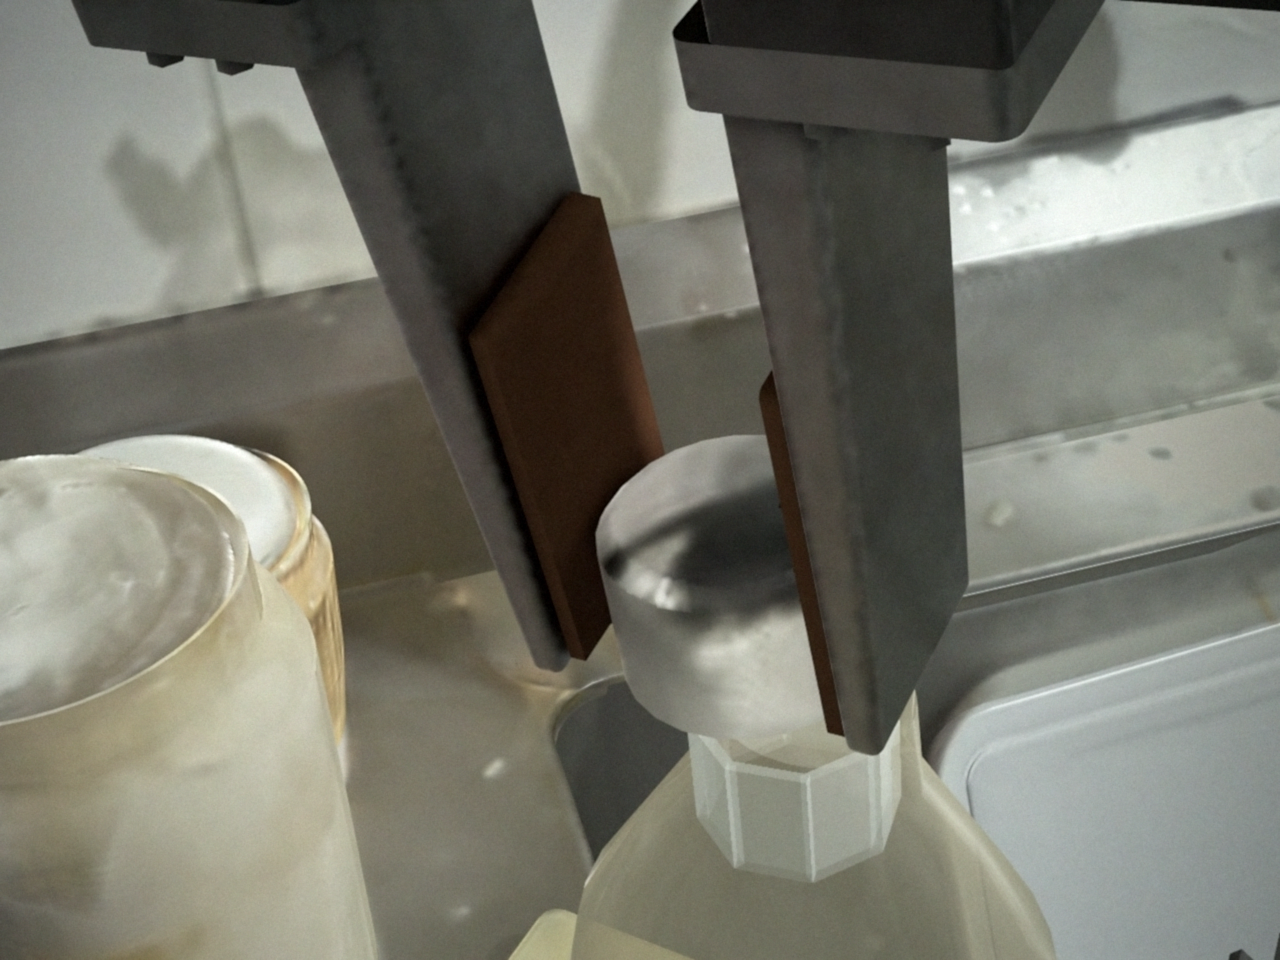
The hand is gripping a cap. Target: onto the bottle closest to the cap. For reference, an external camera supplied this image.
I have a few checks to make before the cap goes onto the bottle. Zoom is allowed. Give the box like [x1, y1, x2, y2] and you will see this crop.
[490, 460, 950, 920]
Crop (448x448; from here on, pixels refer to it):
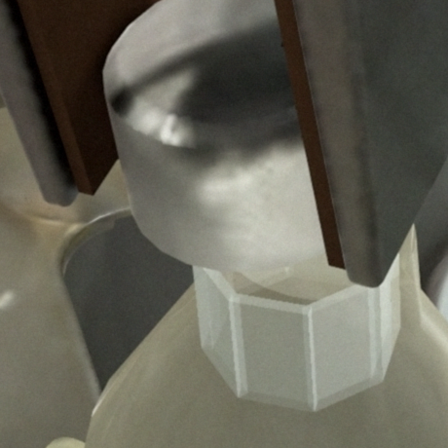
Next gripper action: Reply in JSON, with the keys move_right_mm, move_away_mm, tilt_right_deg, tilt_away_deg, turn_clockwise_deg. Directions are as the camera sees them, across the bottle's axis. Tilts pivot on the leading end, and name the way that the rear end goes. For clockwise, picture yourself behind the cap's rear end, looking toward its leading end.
{"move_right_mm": 4.1, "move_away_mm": 0.3, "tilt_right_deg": 4, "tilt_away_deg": 1, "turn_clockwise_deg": 0}
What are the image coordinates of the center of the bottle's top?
[295, 240]
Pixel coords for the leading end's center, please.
[256, 180]
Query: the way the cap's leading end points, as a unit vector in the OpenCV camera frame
[0.16, 0.79, 0.59]
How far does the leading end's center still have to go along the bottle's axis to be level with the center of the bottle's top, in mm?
10.1 mm
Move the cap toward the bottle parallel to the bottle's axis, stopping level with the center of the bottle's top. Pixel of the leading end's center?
[260, 244]
